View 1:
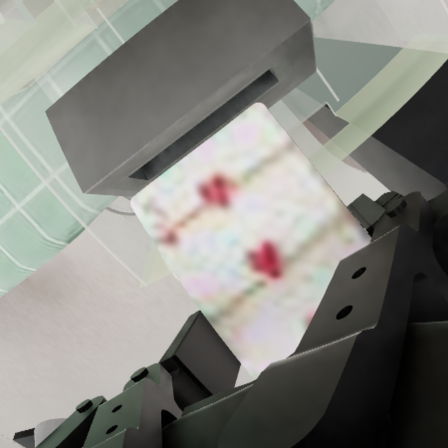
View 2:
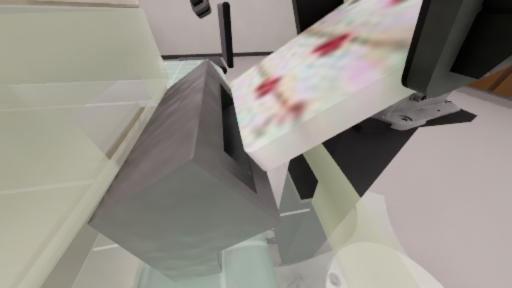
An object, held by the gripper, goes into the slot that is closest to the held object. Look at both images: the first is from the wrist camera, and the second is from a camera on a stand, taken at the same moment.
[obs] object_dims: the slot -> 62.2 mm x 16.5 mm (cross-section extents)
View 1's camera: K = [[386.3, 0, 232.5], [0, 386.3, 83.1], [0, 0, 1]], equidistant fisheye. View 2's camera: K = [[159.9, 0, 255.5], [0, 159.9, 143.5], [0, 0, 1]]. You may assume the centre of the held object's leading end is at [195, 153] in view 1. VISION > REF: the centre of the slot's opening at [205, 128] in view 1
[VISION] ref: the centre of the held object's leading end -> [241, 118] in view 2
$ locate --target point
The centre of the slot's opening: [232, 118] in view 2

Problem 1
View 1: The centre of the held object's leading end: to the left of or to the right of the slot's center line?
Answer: left
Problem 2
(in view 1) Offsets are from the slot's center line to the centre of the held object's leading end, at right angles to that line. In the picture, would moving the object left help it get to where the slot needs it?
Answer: No
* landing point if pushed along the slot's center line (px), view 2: [231, 124]
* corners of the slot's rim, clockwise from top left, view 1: [127, 177], [272, 66], [278, 81], [148, 180]
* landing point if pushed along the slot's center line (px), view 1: [186, 140]
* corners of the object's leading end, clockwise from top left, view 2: [228, 84], [240, 100], [263, 173], [244, 154]
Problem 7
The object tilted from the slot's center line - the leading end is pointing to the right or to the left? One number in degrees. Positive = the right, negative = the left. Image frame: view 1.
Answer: -1.1
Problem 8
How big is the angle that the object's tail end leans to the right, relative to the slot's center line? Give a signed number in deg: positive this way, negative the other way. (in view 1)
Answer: 1.1
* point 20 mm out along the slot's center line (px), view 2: [266, 95]
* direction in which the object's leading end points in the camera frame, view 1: [-0.58, -0.73, 0.36]
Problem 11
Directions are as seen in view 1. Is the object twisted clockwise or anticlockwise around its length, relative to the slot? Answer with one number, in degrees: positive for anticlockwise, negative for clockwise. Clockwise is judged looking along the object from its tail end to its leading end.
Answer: 1.2
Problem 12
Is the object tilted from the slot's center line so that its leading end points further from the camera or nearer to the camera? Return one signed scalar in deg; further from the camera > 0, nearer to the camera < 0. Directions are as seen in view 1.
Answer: -0.5
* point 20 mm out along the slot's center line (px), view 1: [237, 174]
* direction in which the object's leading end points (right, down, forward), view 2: [-0.85, 0.50, 0.19]
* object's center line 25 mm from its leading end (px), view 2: [291, 86]
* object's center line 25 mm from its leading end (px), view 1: [237, 212]
